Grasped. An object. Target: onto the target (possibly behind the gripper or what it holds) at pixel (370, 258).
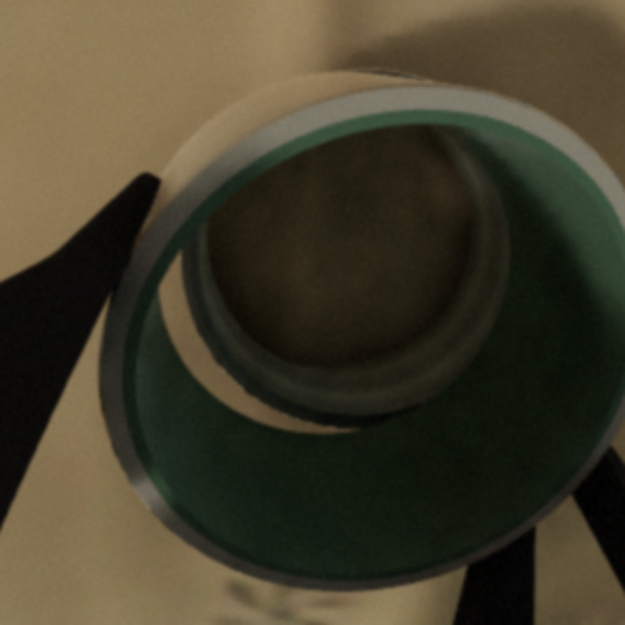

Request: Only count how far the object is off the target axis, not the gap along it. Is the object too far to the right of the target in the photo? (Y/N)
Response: N

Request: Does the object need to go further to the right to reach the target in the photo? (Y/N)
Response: Y

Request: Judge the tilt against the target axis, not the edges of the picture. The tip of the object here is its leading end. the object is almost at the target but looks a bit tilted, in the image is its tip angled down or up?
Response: its tip is angled up.

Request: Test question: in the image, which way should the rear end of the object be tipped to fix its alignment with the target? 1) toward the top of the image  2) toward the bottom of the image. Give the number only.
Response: 1

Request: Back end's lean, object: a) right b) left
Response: a

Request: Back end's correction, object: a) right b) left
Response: b

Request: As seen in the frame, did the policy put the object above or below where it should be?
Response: Below
